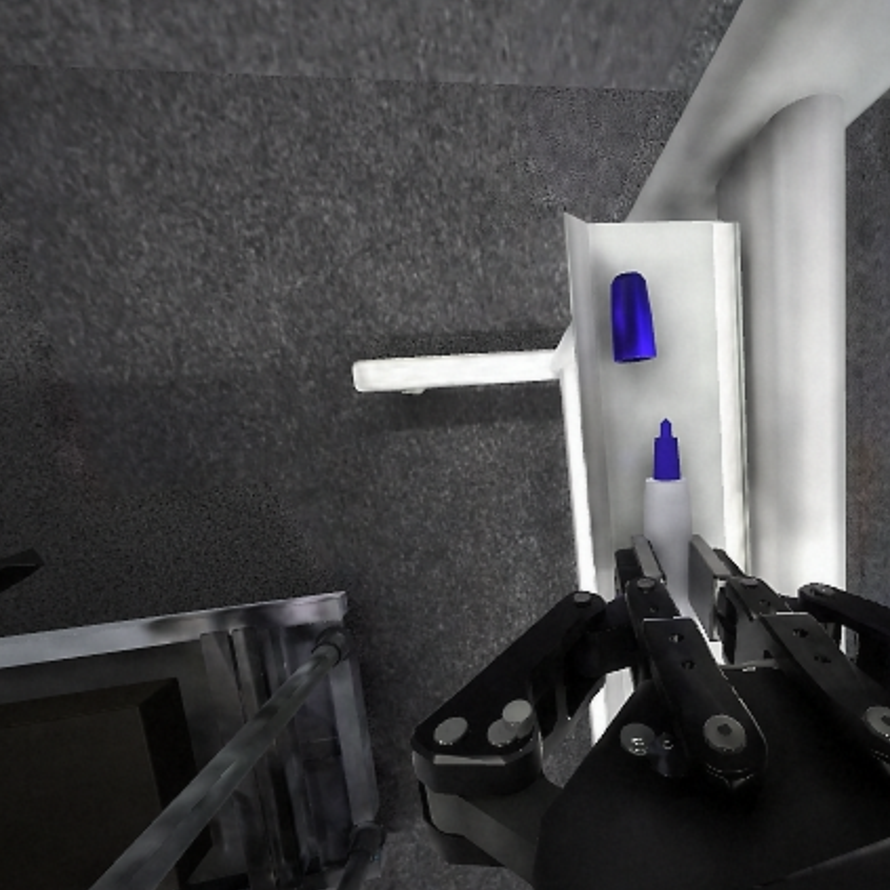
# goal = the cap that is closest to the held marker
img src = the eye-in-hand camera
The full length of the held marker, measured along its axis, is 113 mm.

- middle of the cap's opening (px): (635, 359)
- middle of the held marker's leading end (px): (665, 417)
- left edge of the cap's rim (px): (618, 362)
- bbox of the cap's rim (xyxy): [618, 356, 651, 362]
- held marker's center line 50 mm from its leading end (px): (668, 553)
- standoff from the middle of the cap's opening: 21.6 mm
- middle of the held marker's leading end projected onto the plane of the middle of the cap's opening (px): (660, 355)
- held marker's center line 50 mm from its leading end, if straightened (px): (677, 552)
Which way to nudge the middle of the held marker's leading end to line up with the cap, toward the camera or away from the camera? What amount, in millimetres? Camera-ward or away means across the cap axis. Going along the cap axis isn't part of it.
Hard to tell from this view: probably between 13.0 mm toward and 13.0 mm away. A closer look or another angle would help.
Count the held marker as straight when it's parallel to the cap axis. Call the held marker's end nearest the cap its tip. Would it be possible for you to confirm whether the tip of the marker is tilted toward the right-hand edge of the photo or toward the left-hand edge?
It is tilted toward the right-hand edge.
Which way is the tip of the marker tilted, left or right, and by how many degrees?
Right, 4 degrees
